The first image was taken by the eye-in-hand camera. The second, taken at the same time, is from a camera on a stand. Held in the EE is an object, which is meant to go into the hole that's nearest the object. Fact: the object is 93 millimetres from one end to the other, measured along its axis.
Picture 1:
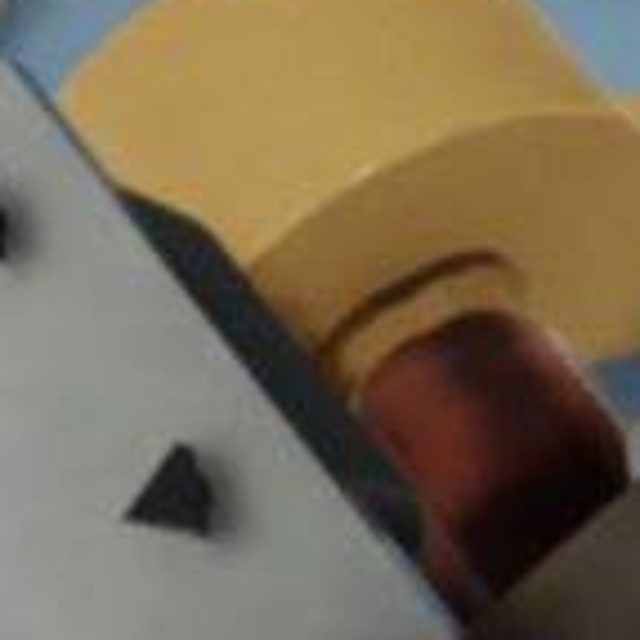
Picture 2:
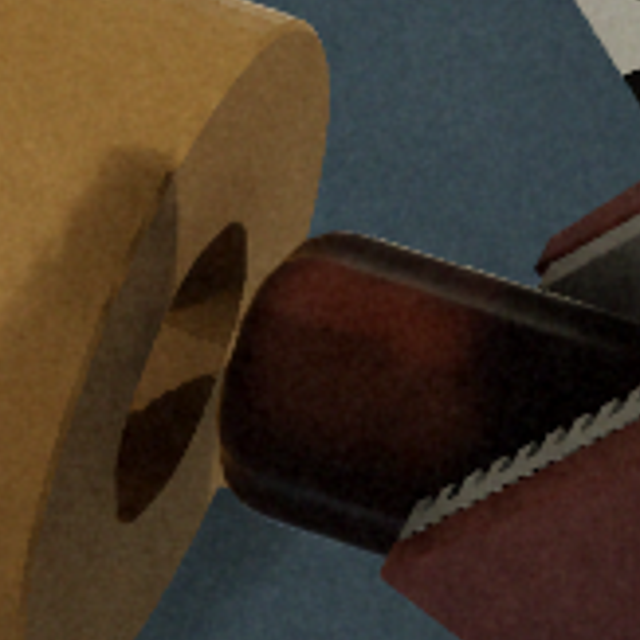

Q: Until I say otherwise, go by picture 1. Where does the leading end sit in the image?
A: (430, 378)
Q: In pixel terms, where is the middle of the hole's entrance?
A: (412, 350)
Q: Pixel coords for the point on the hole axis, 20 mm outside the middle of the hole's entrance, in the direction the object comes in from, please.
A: (519, 493)
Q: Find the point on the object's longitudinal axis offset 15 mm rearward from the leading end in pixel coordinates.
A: (508, 487)
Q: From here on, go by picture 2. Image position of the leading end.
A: (254, 357)
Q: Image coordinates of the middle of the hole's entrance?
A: (181, 373)
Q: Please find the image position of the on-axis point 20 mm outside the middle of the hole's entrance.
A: (389, 452)
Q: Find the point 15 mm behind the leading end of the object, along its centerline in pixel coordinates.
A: (413, 409)
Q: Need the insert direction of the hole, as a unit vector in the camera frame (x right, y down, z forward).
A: [-0.90, -0.36, 0.23]
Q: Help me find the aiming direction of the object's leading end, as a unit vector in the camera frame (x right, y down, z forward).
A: [-0.90, -0.31, 0.30]
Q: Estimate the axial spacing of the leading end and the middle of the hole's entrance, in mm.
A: 6.6
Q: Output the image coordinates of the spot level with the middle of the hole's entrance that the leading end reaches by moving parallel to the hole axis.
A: (186, 331)
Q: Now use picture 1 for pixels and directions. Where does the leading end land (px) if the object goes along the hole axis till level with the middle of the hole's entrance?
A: (395, 332)
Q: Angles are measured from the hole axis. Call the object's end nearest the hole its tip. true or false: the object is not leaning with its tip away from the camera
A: false
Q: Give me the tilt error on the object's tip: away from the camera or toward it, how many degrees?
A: Away from the camera, 4.3°
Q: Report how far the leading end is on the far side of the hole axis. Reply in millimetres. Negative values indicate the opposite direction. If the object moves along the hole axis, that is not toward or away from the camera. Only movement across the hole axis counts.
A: -5.4
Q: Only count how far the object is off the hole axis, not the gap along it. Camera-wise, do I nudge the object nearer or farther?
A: farther
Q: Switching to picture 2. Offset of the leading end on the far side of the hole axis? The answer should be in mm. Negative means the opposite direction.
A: -4.1
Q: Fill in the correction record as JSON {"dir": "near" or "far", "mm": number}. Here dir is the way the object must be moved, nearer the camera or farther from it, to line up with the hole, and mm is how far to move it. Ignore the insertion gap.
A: {"dir": "far", "mm": 4.1}
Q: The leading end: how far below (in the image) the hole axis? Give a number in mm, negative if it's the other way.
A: -3.6
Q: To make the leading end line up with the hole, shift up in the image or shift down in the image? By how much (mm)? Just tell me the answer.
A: 3.6 mm down
